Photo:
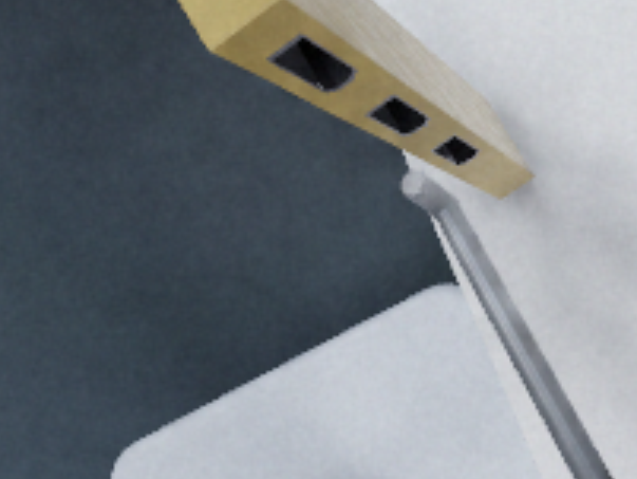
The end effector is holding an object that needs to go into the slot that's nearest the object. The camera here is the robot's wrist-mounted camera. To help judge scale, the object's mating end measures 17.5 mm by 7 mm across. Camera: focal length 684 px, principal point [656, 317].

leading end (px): [428, 187]
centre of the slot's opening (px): [401, 117]
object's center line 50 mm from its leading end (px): [508, 337]
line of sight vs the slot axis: 61 deg
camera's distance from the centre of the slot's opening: 19.1 cm
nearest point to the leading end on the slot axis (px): [432, 169]
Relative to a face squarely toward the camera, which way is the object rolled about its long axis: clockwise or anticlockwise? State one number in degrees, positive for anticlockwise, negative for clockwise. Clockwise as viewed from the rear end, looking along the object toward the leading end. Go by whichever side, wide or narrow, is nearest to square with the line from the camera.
18
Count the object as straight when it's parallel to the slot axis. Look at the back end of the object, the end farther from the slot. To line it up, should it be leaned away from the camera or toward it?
Away
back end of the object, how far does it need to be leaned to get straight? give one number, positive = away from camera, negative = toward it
+18°
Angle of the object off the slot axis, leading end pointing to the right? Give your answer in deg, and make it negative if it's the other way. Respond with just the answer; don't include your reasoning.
2
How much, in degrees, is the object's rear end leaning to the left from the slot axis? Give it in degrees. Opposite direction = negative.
2
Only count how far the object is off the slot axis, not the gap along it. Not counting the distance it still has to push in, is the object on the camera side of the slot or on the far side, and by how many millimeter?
On the far side, 8.8 mm.
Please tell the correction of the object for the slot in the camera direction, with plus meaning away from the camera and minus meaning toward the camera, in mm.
-8.8 mm
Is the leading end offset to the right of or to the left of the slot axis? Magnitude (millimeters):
left, 3.5 mm
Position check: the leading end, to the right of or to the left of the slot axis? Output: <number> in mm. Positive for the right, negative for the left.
-3.5
